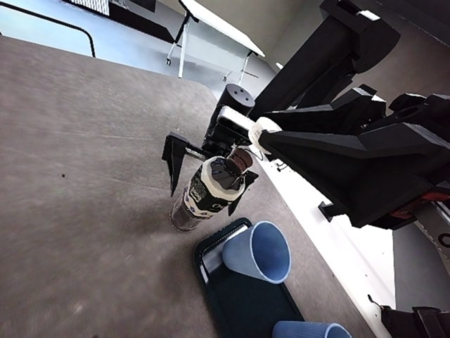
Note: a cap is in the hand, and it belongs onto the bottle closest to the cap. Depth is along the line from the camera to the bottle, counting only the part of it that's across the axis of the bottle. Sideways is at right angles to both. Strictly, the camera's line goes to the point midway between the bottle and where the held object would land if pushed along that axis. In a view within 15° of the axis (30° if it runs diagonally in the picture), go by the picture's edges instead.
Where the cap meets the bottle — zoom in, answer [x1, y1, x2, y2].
[210, 90, 310, 190]
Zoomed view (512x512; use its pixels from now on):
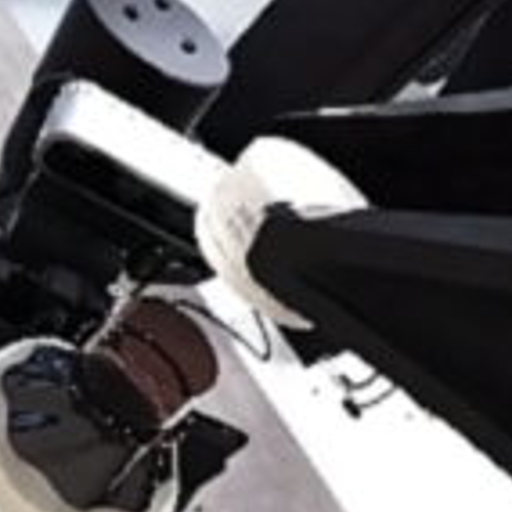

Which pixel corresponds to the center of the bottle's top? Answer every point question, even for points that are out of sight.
[170, 343]

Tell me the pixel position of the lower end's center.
[262, 262]

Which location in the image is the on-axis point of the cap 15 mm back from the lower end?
[324, 200]

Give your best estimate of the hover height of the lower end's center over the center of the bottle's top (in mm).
25 mm

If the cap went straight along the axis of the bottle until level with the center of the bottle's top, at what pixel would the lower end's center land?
[179, 344]

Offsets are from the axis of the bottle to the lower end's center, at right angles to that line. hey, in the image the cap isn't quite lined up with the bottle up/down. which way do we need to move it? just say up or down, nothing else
up

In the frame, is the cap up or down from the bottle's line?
It's down from the line in the frame.

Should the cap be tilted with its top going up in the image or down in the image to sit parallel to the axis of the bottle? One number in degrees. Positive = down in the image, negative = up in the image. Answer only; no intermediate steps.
0.8

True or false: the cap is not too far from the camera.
False
